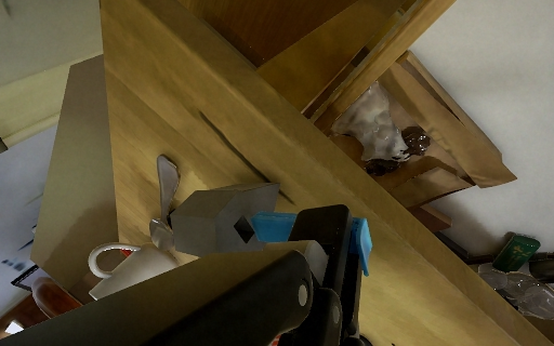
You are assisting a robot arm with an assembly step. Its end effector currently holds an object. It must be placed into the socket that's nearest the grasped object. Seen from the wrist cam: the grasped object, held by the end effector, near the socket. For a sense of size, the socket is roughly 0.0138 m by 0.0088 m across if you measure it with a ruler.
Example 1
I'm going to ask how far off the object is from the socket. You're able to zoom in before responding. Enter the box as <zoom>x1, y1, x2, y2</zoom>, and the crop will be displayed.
<zoom>220, 160, 330, 270</zoom>
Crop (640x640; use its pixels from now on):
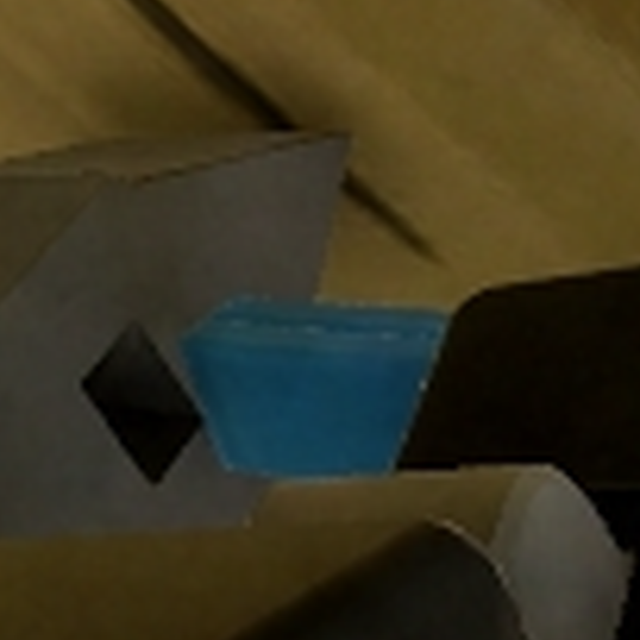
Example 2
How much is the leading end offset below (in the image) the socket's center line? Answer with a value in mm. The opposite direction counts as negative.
-2.7
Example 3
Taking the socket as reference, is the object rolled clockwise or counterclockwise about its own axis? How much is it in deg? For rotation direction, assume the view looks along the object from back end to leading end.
14° clockwise
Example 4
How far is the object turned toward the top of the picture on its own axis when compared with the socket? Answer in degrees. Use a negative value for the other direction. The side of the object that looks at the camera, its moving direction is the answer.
14
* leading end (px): (226, 381)
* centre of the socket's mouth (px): (144, 402)
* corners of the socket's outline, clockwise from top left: (135, 315), (205, 419), (153, 490), (79, 384)
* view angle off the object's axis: 46°
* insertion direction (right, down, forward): [-0.76, 0.05, 0.65]
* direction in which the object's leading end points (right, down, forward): [-0.76, 0.04, 0.65]
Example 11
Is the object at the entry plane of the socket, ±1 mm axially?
no
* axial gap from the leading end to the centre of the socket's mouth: 10.3 mm
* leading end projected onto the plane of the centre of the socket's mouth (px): (147, 372)
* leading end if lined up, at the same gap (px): (223, 412)
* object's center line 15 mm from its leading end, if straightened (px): (356, 394)
